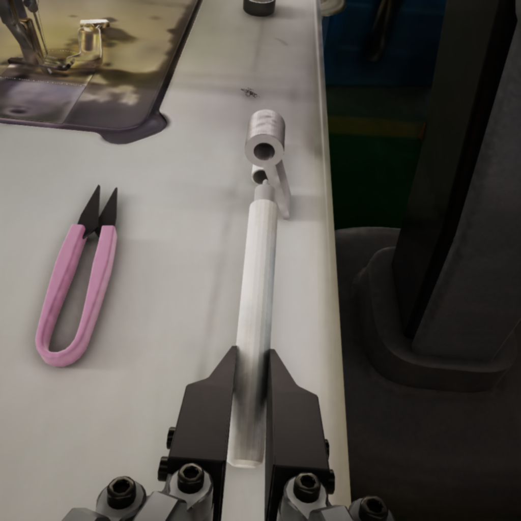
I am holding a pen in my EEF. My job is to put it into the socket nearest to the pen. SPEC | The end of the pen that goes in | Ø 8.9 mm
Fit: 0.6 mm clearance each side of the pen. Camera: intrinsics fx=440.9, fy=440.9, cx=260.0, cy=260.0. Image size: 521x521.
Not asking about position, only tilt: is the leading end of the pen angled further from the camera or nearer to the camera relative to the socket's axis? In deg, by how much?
Nearer, 9°
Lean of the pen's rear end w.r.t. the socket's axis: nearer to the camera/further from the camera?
Further
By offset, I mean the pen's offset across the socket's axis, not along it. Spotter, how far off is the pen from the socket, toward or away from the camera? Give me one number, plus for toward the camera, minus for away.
+2.1 mm
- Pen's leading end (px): [265, 180]
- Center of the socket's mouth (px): [264, 151]
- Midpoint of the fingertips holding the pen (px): [252, 351]
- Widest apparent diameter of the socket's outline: 21 px
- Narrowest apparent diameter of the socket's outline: 18 px
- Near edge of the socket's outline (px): [264, 142]
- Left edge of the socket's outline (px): [253, 150]
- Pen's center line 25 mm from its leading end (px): [262, 225]
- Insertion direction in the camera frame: [0.06, -0.76, 0.65]
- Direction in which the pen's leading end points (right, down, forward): [0.06, -0.85, 0.52]
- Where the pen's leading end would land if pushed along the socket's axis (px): [268, 148]
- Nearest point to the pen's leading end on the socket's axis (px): [261, 183]
